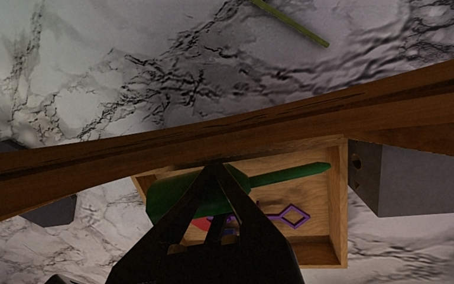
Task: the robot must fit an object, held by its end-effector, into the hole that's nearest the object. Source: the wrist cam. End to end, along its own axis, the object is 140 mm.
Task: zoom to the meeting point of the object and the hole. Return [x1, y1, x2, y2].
[270, 110, 390, 230]
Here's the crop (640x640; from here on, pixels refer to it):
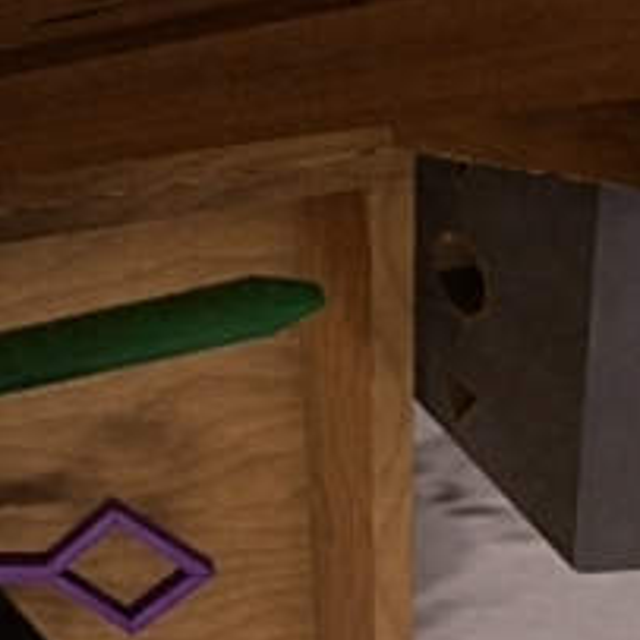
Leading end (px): (319, 293)
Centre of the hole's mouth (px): (458, 274)
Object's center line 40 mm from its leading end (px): (36, 355)
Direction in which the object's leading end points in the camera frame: [0.96, -0.24, -0.11]
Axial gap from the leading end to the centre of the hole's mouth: 19.5 mm
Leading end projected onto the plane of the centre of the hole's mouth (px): (477, 272)

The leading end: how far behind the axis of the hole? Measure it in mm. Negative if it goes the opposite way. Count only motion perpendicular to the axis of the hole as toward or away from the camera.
-4.8

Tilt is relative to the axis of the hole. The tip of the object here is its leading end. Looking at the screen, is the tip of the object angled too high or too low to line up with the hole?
Too high

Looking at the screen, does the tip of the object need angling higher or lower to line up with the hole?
Lower

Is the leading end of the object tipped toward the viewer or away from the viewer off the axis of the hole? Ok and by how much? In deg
Away, 6.0 deg

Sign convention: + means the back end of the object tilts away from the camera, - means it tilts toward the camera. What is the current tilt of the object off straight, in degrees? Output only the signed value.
-6.0
